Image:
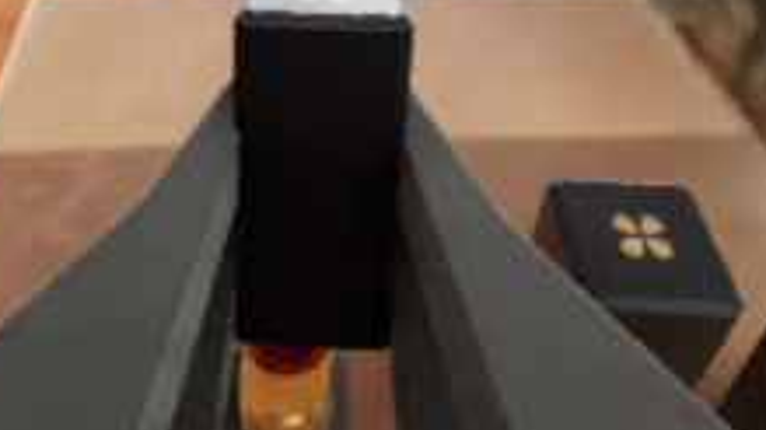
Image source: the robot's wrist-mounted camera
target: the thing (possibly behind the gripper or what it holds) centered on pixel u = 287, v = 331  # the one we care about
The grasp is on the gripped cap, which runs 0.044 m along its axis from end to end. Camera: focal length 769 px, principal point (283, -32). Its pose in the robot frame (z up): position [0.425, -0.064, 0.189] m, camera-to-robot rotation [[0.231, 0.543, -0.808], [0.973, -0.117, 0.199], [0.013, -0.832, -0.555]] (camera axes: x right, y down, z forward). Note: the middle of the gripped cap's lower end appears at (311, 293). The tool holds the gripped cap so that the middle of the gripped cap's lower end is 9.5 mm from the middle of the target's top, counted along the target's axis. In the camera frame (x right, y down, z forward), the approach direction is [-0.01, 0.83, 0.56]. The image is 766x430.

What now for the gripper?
Tilt the gripped cap's back end 19° toward the viewer, pivoting on its bottom. Move the gripped cap 3 mm to the left. Then slide it straight on.

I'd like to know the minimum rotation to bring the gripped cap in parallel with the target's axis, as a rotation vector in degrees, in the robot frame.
[5, 18, 0]

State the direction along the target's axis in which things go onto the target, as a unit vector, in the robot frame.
[0.00, 0.00, -1.00]

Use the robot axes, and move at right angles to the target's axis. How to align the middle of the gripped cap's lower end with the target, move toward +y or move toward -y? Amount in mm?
3 mm -y

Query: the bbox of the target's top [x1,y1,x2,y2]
[242, 290, 333, 376]

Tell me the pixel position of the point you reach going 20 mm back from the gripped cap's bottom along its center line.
(316, 163)

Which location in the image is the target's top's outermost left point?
(242, 328)

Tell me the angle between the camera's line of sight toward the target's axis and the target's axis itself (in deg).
31

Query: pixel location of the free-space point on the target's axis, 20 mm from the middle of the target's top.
(290, 244)

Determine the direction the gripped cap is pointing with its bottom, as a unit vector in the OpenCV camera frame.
[-0.02, 0.97, 0.26]

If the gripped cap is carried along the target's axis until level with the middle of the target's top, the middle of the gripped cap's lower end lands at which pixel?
(309, 332)
